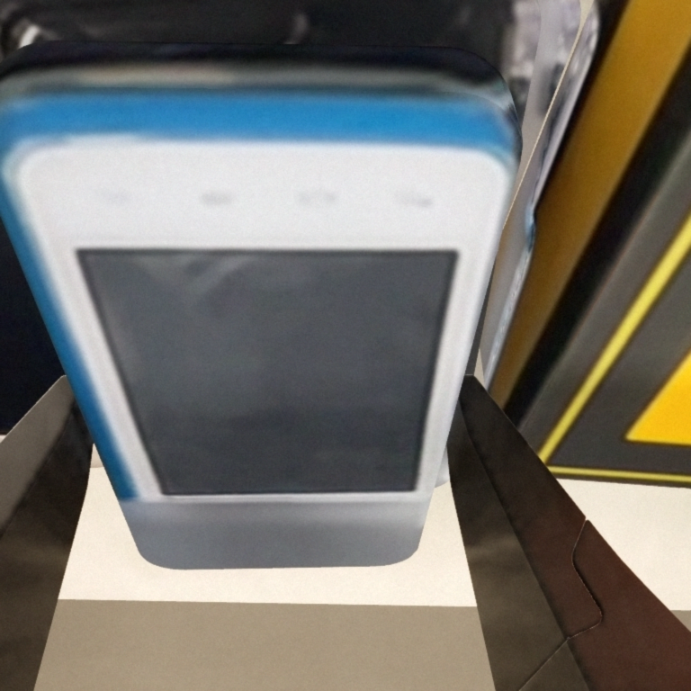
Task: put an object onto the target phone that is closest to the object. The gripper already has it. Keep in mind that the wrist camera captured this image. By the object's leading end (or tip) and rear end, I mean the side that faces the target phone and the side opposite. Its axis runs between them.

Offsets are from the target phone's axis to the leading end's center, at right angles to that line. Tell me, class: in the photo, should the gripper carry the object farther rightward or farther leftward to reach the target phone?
It should carry it farther rightward.
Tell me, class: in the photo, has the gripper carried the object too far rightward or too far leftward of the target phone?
It has carried it too far leftward.
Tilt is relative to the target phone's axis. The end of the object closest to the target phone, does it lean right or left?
It leans left.
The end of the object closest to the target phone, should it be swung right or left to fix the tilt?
It should be swung right.
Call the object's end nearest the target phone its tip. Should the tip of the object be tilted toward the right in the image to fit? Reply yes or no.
yes
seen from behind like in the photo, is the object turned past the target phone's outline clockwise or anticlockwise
clockwise
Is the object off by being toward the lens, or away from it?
Toward the lens, 9 mm.
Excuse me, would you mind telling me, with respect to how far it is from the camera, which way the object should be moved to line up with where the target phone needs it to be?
Farther from the camera
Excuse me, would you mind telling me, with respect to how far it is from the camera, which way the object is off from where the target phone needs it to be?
Too near the camera
